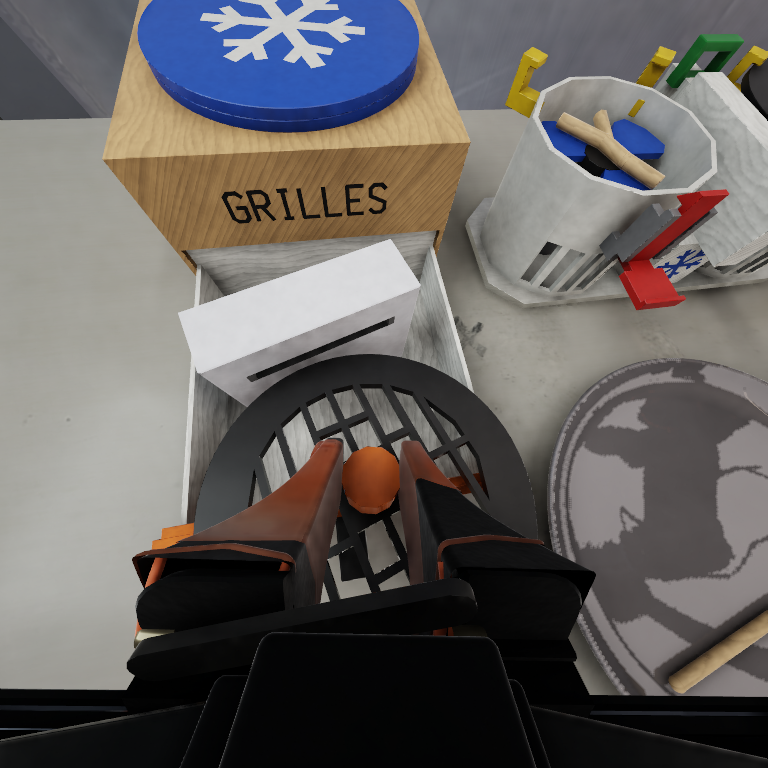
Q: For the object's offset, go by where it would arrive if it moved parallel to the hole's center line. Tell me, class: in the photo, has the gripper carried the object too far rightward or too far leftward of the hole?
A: It has carried it too far leftward.
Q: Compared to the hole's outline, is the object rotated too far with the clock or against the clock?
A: with
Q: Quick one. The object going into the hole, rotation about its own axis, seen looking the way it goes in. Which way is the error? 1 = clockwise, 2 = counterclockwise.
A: 1
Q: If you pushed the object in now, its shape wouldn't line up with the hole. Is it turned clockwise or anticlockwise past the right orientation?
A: It's turned clockwise past it.
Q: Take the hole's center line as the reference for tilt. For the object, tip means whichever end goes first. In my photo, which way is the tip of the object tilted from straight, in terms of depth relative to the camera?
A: Away from the camera
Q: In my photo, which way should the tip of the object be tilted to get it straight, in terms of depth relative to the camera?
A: Toward the camera
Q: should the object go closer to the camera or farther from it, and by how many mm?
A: closer to the camera, 8 mm
